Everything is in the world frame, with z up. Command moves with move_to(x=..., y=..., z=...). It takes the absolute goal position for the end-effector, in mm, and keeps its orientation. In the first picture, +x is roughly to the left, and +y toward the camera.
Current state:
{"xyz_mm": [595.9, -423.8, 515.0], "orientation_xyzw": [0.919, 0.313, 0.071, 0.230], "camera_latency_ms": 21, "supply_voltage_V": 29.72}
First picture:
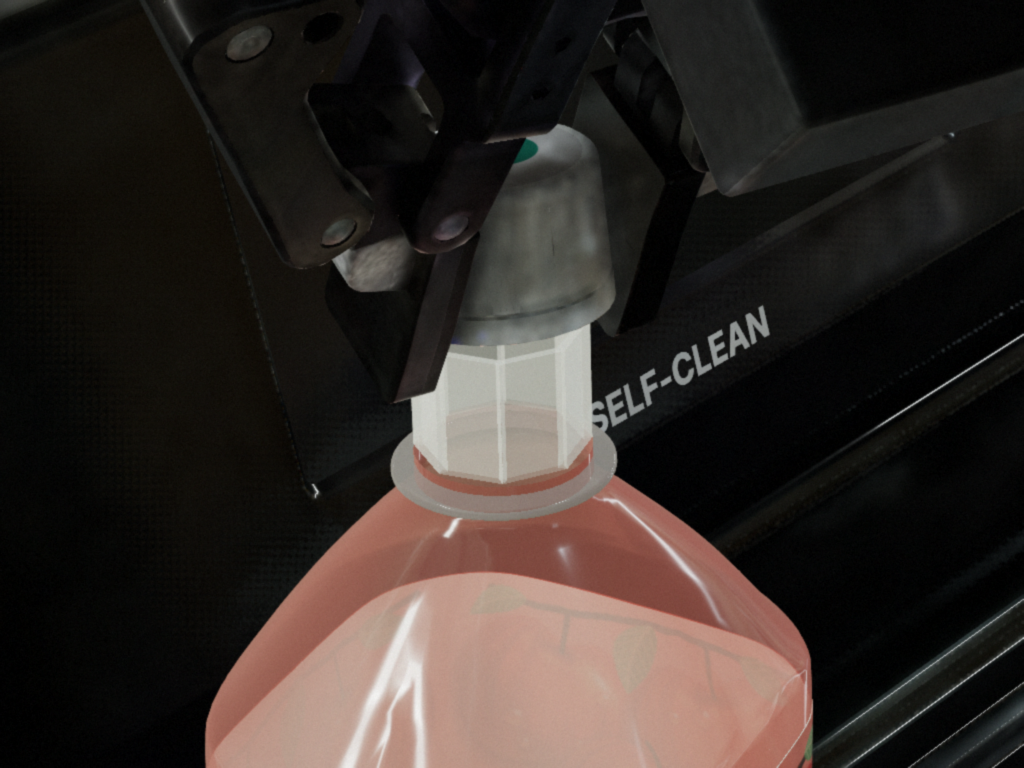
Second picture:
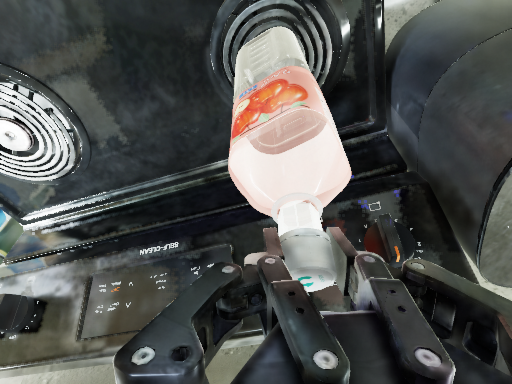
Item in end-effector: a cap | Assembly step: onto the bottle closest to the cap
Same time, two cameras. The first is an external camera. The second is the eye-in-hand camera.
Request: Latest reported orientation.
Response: [0.919, 0.313, 0.071, 0.230]
